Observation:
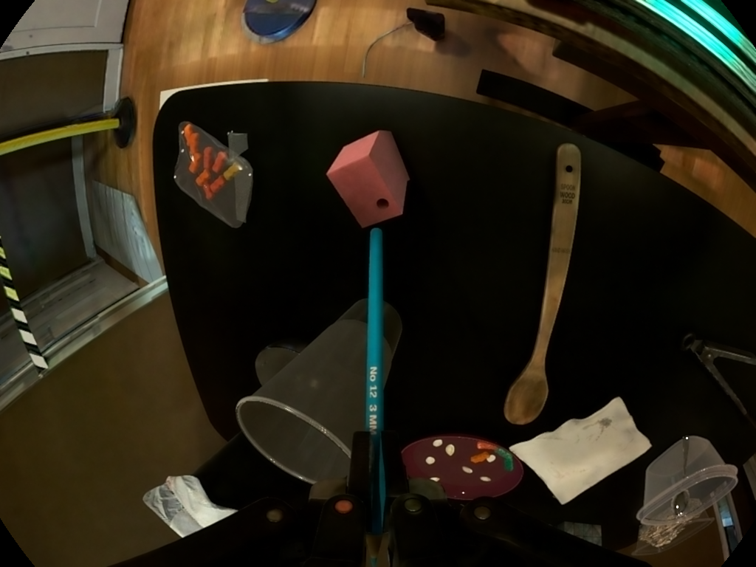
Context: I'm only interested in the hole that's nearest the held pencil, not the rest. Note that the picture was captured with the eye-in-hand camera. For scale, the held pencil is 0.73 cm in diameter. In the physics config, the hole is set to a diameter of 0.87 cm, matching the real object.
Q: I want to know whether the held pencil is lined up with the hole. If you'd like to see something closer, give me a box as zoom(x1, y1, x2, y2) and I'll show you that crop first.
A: zoom(320, 180, 420, 280)
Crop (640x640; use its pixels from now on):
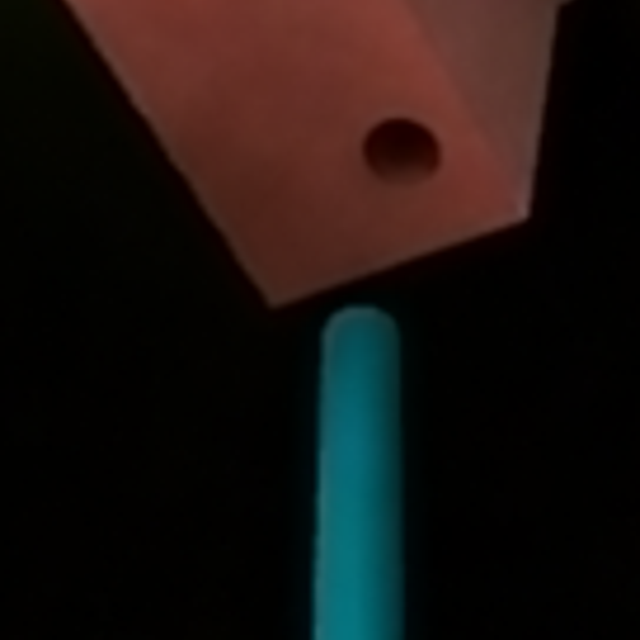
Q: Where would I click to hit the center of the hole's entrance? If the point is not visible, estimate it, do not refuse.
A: (401,152)
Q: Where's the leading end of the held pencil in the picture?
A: (361,330)
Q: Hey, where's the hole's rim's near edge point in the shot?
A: (410,119)
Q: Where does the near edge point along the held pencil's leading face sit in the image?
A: (369,303)
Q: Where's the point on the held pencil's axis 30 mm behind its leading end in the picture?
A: (359,572)
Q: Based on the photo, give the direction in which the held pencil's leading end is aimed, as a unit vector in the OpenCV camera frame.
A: [0.00, -0.80, 0.60]
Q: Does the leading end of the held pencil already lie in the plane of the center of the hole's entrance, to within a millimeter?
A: no
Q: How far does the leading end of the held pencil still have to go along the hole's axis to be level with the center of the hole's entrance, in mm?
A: 30.0 mm
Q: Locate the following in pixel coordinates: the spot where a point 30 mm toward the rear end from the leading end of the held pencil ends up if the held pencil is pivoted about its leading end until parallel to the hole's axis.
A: (310,542)
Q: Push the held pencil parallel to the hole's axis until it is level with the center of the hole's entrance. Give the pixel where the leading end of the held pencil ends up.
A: (401,165)
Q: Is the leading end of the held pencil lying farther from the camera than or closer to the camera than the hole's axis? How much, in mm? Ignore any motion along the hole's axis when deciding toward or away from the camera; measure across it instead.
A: farther, 1.6 mm
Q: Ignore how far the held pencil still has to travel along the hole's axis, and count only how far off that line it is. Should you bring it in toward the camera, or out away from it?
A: In toward the camera
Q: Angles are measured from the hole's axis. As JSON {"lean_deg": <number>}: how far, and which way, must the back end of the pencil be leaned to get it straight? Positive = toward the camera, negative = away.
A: {"lean_deg": 5}
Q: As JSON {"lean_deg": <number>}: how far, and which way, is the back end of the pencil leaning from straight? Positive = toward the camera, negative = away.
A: {"lean_deg": -5}
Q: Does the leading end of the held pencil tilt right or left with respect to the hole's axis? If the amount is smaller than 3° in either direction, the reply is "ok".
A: left
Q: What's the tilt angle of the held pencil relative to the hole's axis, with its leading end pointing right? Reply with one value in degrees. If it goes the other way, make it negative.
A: -9
